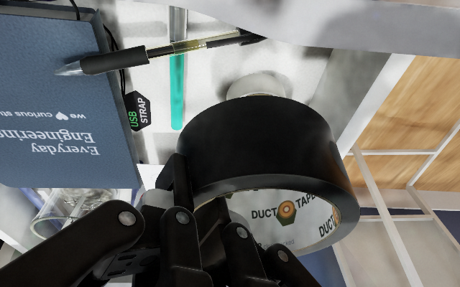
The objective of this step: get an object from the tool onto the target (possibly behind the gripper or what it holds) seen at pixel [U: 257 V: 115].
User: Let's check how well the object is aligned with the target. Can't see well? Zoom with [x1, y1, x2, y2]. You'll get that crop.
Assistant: [110, 7, 390, 287]
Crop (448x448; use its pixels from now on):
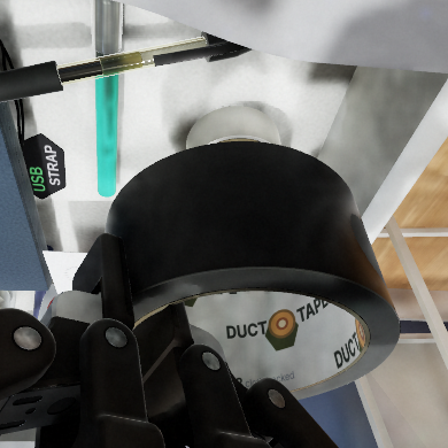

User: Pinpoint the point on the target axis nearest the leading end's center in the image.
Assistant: [244, 255]

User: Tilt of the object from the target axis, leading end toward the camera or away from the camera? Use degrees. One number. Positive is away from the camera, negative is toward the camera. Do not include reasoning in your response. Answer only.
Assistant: 2

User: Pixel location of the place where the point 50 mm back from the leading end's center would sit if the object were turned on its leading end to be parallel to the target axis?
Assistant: [241, 361]

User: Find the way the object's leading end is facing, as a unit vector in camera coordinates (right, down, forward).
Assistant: [-0.01, -0.76, 0.65]

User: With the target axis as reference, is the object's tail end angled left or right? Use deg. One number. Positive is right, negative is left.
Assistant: 0

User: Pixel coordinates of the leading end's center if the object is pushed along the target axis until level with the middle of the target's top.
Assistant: [222, 153]

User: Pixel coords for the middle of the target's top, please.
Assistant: [235, 174]

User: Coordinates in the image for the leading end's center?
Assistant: [229, 236]

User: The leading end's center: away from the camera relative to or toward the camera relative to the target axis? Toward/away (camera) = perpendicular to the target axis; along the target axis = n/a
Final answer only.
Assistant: toward

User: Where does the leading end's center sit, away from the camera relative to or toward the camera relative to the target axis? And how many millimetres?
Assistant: toward, 14.4 mm

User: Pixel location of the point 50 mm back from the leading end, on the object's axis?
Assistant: [240, 359]

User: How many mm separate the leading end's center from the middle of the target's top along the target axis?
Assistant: 48.2 mm

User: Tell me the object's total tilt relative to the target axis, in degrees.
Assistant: 2°
